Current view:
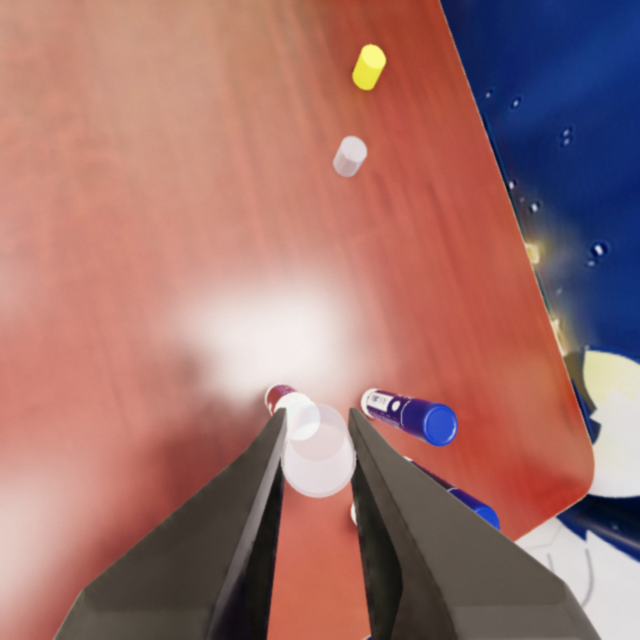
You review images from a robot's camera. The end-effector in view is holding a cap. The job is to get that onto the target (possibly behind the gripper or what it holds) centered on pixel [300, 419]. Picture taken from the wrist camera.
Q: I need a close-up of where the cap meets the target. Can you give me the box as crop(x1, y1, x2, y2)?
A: crop(230, 340, 370, 480)
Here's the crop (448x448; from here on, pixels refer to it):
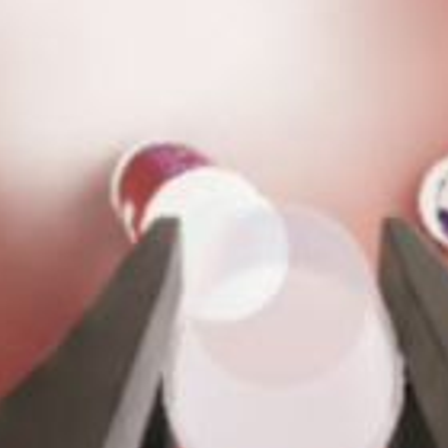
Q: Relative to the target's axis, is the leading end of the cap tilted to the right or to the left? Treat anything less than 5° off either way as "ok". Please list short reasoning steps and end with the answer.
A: Leading end at [279, 299]
20 mm back along its center line: [283, 365]
If it were straight, that would be at [324, 344]
The difference has a component of 40.0 px to the left
At about 8.86 px/mm, that's 40.0 / 8.86 = 4.5 mm
Its back end leans asin(4.5 / 20) = 13° that way, so its leading end points to the right
So: right
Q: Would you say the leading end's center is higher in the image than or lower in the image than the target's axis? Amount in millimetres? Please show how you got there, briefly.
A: Leading end at [279, 299], target at [225, 253]
Gap along the axis ≈ 41.1 mm
Pushed straight on, it lands at [220, 240]
Its miss has a component of 13.1 px toward the top of the picture
Scale that way ≈ 6.04 px/mm
Offset = 13.1 / 6.04 = 2.2 mm
So: 2.2 mm higher
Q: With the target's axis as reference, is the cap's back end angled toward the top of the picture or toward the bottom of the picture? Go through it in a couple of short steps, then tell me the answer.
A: Leading end at [279, 299]
20 mm back along its center line: [283, 365]
If it were straight, that would be at [324, 344]
The difference has a component of 19.5 px toward the bottom of the picture
At about 9.6 px/mm, that's 19.5 / 9.6 = 2.0 mm
Its back end leans asin(2.0 / 20) = 6° that way, so its leading end points toward the top of the picture
So: down
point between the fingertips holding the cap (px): [280, 255]
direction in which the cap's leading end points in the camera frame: [-0.03, 0.02, 1.00]
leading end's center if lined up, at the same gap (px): [286, 316]
